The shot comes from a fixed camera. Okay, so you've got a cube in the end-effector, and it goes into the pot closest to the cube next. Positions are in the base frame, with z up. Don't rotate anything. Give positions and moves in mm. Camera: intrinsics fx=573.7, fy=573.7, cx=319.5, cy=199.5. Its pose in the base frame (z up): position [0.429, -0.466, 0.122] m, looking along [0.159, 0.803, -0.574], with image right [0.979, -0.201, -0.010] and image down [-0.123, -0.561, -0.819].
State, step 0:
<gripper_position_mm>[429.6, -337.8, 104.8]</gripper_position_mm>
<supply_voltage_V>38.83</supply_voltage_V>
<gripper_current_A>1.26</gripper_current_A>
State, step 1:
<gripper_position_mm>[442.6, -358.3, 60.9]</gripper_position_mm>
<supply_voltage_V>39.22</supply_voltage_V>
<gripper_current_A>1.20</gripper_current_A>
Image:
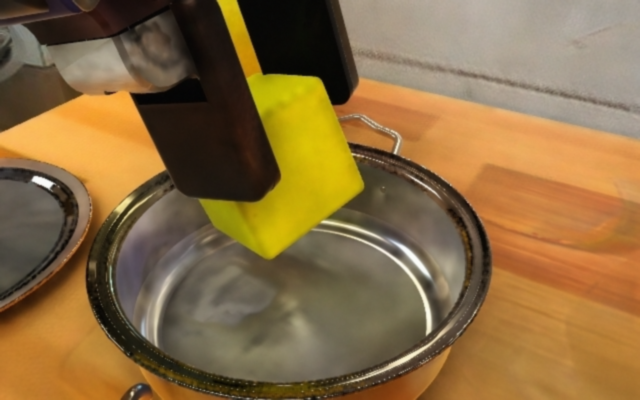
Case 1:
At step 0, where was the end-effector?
[429.6, -337.8, 104.8]
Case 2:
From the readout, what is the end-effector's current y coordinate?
-358.3
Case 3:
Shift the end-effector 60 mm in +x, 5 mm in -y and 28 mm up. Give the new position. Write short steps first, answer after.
Now at [442.6, -358.3, 60.9]
Move by [60.0, -5.0, 28.0]
x: 442.6 + 60.0 = 502.6
y: -358.3 - 5.0 = -363.3
z: 60.9 + 28.0 = 88.9
Answer: [502.6, -363.3, 88.9]
